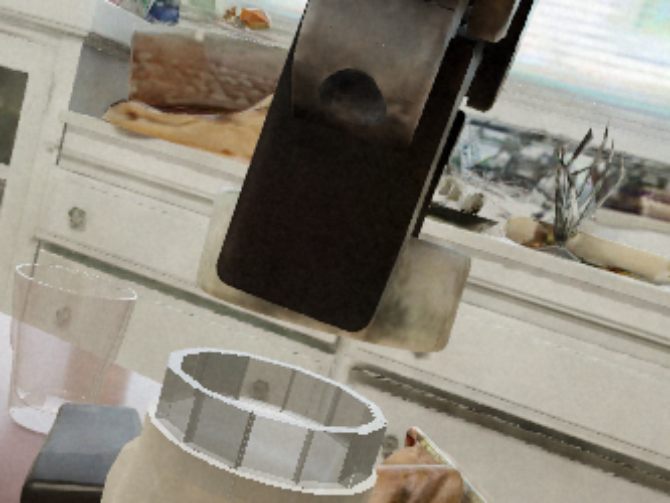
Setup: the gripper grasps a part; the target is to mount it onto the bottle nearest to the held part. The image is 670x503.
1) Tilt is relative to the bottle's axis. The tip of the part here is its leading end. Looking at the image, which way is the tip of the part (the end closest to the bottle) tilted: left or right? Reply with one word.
right
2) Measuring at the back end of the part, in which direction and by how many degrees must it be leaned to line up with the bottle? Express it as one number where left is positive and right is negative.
-2°
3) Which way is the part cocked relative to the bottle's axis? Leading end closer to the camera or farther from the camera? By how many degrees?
Closer, 5°
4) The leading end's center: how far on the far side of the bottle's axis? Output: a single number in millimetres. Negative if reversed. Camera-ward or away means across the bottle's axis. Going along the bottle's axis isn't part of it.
6.1
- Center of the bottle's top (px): (277, 386)
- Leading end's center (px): (317, 318)
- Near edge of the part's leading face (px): (314, 331)
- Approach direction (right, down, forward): [-0.26, 0.92, 0.28]
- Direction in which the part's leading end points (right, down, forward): [-0.24, 0.95, 0.19]
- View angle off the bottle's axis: 75°
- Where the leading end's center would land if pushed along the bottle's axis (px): (297, 382)
